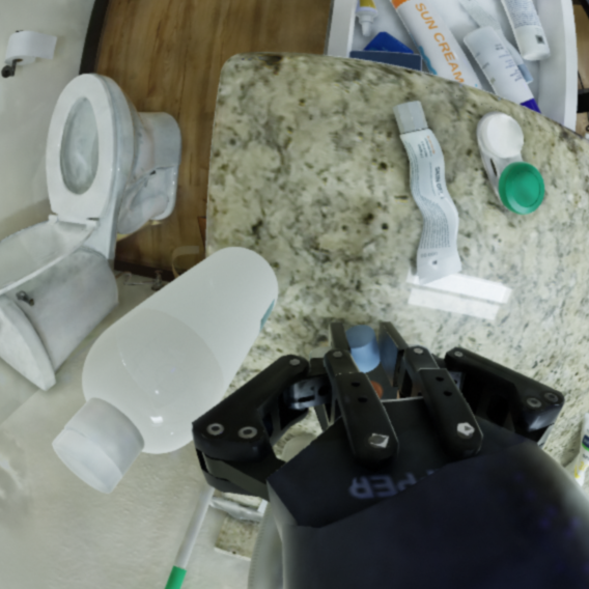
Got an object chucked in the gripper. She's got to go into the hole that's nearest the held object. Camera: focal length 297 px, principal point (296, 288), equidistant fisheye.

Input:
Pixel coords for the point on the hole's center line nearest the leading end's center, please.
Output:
(358, 372)
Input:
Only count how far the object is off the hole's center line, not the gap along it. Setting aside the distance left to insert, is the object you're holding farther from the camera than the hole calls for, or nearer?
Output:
Farther
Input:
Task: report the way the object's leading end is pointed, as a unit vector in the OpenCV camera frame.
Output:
[0.32, 0.83, 0.46]
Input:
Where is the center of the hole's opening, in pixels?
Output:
(363, 393)
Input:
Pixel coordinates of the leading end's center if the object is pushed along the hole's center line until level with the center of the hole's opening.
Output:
(368, 381)
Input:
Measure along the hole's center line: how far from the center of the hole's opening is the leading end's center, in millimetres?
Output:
17.1 mm
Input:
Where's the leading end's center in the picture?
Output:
(363, 360)
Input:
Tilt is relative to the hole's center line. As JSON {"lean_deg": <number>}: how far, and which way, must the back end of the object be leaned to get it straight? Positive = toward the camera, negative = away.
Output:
{"lean_deg": -9}
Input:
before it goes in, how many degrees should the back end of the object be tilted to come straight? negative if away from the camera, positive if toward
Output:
-9°
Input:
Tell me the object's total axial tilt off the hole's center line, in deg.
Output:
9°
